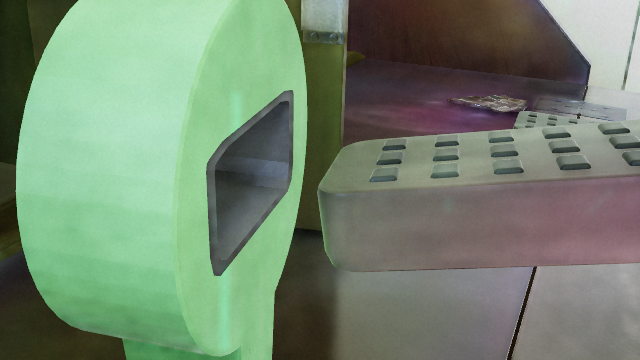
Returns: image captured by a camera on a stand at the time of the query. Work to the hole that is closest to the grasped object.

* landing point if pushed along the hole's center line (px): [257, 190]
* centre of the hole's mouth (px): [257, 172]
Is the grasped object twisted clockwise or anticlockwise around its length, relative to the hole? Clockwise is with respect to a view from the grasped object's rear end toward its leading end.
clockwise
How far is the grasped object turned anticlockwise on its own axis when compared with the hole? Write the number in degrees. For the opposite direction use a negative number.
-4.3
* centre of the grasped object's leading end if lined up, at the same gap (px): [334, 182]
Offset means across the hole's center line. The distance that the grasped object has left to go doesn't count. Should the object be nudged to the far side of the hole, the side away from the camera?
No
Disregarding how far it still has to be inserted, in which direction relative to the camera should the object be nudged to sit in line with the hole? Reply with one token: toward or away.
toward
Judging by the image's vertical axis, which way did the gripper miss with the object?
Down
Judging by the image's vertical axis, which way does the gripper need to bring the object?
Up
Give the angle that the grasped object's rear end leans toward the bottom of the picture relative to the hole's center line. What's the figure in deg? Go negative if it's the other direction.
-10.6
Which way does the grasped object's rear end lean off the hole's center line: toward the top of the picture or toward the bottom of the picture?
up
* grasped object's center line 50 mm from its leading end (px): [547, 188]
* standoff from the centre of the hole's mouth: 19.9 mm
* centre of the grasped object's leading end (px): [333, 200]
